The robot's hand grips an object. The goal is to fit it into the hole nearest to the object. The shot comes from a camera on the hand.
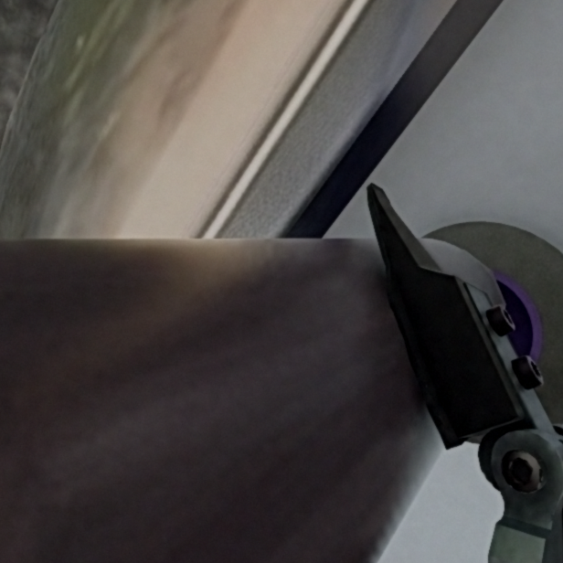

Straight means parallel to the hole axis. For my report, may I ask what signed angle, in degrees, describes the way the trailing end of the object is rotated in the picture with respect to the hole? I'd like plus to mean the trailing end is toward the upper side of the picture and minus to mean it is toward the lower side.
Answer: -8°
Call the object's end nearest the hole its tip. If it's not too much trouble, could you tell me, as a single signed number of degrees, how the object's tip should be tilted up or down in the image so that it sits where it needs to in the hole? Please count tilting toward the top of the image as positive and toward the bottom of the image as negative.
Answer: -8°
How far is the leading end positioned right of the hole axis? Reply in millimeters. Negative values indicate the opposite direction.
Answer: 2
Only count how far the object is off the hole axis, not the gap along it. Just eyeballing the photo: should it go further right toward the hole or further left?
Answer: It should go further left.
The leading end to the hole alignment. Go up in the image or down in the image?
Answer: down
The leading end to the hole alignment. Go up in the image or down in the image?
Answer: down
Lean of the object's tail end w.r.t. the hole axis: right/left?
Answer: right
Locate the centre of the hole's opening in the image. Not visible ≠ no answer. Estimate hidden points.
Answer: [470, 329]
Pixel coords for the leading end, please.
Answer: [438, 306]
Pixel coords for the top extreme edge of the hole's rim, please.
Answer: [468, 273]
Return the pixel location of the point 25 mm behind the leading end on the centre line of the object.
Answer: [423, 314]
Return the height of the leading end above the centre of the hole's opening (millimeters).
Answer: 68
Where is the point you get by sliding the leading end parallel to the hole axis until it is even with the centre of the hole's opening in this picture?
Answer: [472, 306]
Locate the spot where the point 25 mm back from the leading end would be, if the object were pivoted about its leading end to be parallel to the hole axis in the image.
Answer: [420, 306]
